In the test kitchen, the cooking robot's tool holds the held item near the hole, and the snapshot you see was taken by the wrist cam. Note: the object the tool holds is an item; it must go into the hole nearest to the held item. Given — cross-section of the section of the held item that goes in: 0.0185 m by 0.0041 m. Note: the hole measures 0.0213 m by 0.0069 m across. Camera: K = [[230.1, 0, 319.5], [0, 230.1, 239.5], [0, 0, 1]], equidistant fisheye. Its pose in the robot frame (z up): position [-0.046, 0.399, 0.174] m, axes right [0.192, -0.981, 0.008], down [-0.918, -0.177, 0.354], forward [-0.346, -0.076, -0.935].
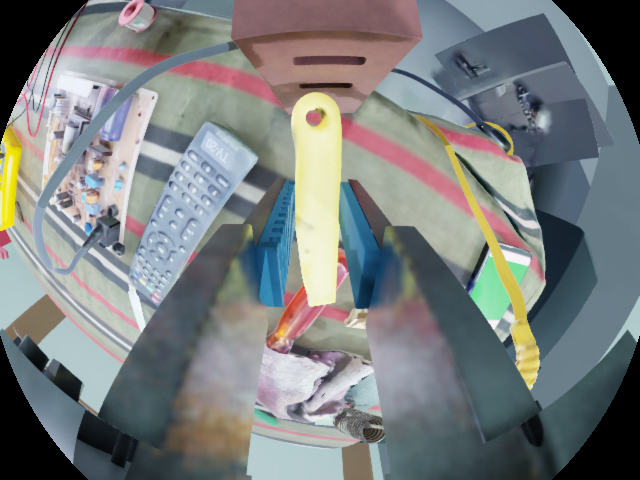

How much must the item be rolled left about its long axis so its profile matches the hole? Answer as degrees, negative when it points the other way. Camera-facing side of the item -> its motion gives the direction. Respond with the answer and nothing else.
22
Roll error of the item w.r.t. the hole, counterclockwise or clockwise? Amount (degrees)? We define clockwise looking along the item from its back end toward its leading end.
22 degrees clockwise
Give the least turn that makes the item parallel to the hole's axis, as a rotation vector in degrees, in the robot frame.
[0, 1, 1]
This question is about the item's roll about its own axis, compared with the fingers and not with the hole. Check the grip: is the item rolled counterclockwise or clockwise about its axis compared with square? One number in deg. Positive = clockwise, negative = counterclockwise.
21
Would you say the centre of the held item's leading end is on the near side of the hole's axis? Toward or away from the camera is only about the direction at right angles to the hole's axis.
yes
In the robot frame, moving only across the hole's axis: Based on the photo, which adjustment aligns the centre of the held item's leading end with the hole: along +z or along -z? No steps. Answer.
-z
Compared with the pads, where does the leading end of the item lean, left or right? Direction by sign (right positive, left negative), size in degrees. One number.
-2
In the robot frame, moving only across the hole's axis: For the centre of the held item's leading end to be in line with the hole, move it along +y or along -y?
-y
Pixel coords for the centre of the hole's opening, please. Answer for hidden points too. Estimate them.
[326, 85]
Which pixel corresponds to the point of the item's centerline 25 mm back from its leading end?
[317, 158]
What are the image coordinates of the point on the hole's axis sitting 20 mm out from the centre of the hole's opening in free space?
[327, 132]
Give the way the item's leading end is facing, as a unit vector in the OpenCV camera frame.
[-0.02, -0.93, -0.37]
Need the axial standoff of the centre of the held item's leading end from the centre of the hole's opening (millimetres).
5.5
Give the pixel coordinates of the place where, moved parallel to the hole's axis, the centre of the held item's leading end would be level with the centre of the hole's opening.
[316, 79]
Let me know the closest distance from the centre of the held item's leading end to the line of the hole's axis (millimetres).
8.8
